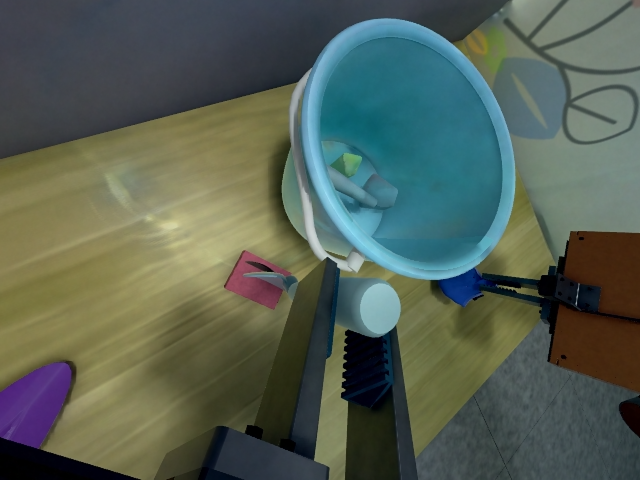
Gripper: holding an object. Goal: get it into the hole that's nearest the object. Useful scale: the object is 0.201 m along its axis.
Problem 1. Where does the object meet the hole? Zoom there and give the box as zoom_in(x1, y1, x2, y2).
zoom_in(200, 240, 300, 340)
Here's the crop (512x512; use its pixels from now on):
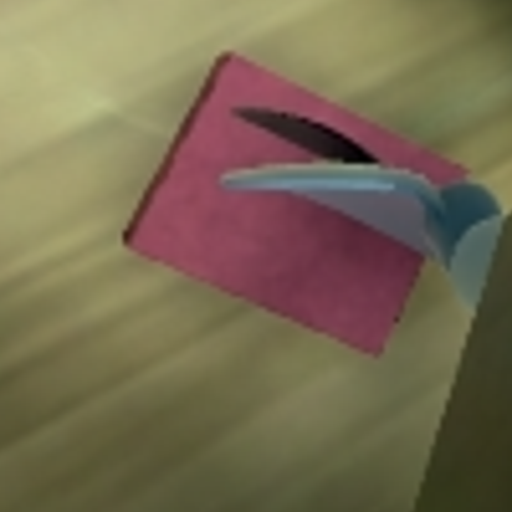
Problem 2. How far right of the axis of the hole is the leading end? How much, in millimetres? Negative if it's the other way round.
+0.9
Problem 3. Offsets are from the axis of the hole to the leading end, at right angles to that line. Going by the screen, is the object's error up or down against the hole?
The error is down on the screen.
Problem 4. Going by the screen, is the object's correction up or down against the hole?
The correction is up on the screen.
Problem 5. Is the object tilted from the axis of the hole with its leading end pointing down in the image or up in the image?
Down
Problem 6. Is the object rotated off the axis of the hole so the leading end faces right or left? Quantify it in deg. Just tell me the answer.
1° left
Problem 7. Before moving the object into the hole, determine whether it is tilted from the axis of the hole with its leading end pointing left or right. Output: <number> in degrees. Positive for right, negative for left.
-1
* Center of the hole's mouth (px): (327, 143)
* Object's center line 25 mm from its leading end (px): (379, 215)
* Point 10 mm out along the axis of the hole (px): (335, 144)
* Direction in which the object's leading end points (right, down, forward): [-0.40, 0.13, 0.91]
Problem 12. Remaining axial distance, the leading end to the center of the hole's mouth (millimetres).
Can't tell exactly when looking along the axis: about 0 to 32 mm. A side view would settle it.
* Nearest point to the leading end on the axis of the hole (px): (348, 147)
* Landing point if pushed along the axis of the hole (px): (330, 204)
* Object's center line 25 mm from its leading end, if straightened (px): (376, 224)
